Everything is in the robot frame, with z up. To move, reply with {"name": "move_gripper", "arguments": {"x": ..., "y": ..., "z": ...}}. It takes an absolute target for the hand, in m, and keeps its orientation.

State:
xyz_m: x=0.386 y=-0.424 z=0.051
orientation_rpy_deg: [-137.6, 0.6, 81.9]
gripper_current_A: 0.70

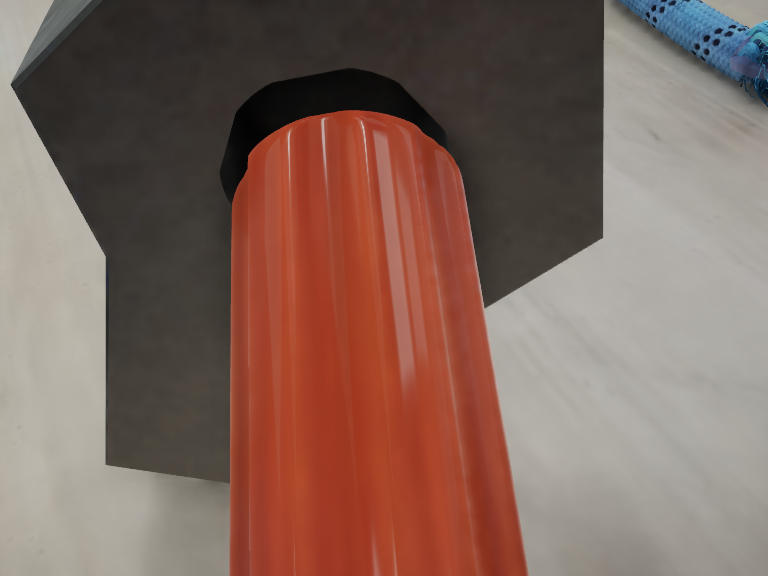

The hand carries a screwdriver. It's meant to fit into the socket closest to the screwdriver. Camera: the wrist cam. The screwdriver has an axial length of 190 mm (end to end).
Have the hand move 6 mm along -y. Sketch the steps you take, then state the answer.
Now at x=0.386 y=-0.424 z=0.051
Move by x=0.000 y=-0.006 z=0.000
x: 0.386 + 0.000 = 0.386
y: -0.424 - 0.006 = -0.430
z: 0.051 + 0.000 = 0.051
Final answer: {"name": "move_gripper", "arguments": {"x": 0.386, "y": -0.430, "z": 0.051}}
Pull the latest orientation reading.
[-137.6, 0.6, 81.9]
